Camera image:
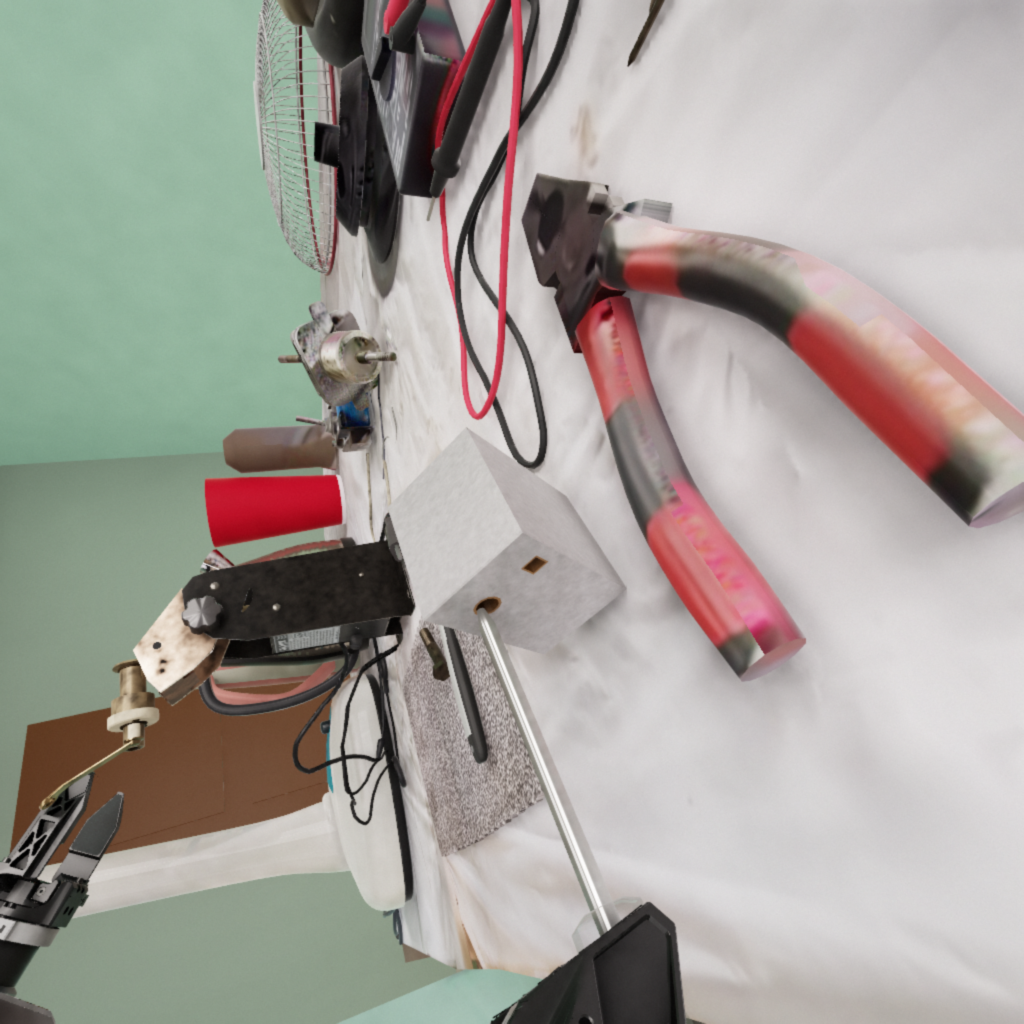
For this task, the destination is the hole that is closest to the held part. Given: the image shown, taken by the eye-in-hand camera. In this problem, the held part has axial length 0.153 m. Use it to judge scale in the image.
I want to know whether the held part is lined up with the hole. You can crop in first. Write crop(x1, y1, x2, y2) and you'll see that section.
crop(420, 570, 530, 680)
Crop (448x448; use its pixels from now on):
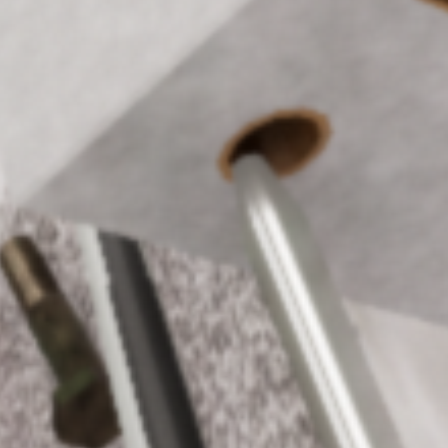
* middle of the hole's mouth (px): (275, 147)
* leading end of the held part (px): (247, 164)
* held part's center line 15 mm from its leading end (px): (319, 341)
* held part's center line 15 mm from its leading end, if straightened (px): (320, 342)
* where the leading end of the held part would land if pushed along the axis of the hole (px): (236, 138)
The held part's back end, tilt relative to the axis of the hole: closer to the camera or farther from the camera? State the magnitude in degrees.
closer, 1.0°
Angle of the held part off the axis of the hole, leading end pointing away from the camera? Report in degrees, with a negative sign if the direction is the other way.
1.0
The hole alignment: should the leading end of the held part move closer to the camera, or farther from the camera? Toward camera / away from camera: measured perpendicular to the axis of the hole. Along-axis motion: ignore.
farther
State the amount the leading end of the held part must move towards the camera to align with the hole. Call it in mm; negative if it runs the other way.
-3
